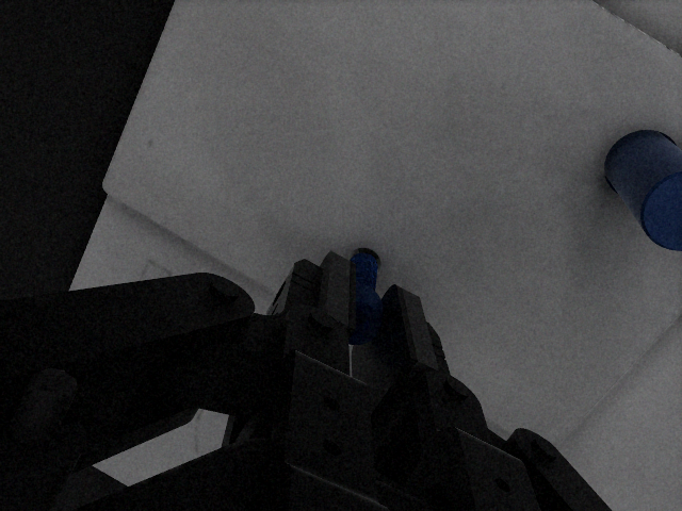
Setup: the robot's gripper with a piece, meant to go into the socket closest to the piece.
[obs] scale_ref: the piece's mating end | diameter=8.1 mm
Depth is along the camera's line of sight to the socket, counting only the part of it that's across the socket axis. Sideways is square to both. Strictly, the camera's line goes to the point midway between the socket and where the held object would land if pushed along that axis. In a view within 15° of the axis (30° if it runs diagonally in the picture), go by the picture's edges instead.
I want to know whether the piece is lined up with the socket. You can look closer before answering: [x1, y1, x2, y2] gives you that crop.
[310, 230, 420, 340]
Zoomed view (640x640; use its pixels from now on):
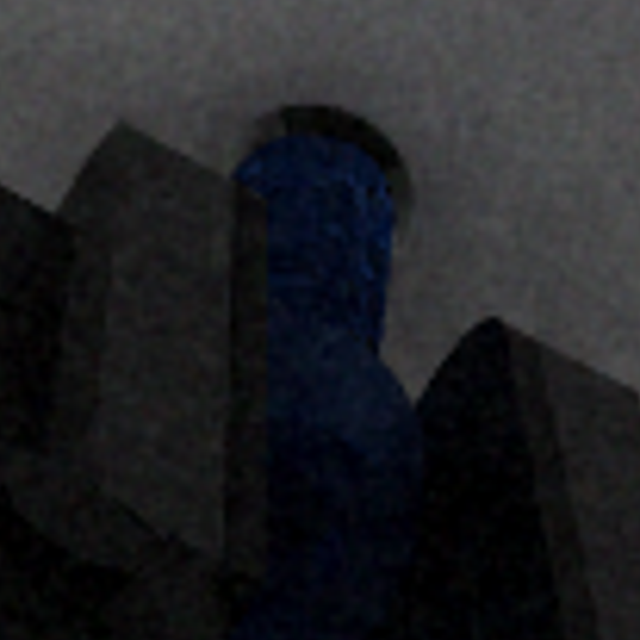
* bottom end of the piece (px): (309, 210)
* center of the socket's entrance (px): (315, 196)
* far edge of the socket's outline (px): (280, 277)
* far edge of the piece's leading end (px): (278, 281)
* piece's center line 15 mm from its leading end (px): (283, 377)
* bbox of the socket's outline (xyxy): [220, 107, 410, 284]
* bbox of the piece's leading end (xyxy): [222, 133, 396, 286]
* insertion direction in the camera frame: [0.19, -0.36, 0.91]
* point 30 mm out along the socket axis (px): (194, 479)
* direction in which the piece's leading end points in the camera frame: [0.10, -0.46, 0.88]
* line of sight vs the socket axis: 24°
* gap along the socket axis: 1.6 mm
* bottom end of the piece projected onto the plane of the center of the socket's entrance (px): (314, 197)
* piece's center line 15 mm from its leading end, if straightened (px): (252, 342)
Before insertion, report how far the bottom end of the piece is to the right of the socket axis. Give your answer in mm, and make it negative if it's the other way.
0.0
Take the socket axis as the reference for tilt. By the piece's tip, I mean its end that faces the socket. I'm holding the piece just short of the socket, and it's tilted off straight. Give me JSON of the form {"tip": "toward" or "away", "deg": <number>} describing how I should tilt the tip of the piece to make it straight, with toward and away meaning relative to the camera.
{"tip": "away", "deg": 4}
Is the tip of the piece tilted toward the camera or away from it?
toward
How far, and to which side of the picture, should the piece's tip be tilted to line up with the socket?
7° to the right
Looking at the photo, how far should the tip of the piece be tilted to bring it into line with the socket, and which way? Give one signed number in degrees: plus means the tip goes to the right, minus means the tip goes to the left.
7°
